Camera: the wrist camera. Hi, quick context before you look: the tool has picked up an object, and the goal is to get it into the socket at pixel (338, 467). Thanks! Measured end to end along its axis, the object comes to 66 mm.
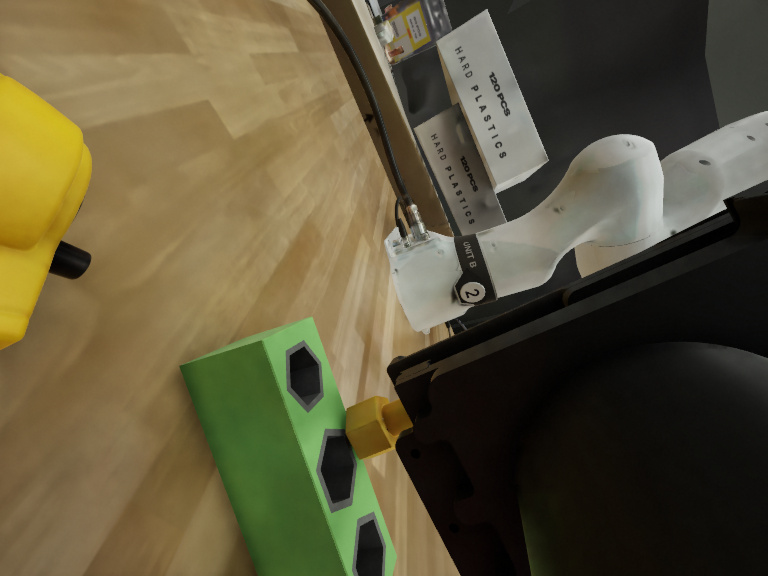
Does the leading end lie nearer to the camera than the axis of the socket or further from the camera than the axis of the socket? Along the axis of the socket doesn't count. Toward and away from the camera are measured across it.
further
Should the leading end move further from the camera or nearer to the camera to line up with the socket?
nearer
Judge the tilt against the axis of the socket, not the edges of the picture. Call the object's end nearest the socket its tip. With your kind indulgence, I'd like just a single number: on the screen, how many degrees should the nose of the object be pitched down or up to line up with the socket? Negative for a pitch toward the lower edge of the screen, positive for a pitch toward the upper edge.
+9°
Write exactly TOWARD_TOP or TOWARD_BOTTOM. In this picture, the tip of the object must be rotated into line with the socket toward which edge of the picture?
TOWARD_TOP
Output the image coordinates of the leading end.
[359, 433]
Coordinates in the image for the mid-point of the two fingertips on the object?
[468, 376]
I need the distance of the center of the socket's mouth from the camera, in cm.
17.9 cm
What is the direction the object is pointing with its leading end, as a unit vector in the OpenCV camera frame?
[-0.86, 0.45, 0.23]
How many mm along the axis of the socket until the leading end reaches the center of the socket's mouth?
4.3 mm
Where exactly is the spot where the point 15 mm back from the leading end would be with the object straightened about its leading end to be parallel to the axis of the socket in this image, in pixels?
[385, 427]
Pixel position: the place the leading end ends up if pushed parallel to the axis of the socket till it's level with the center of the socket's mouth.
[351, 434]
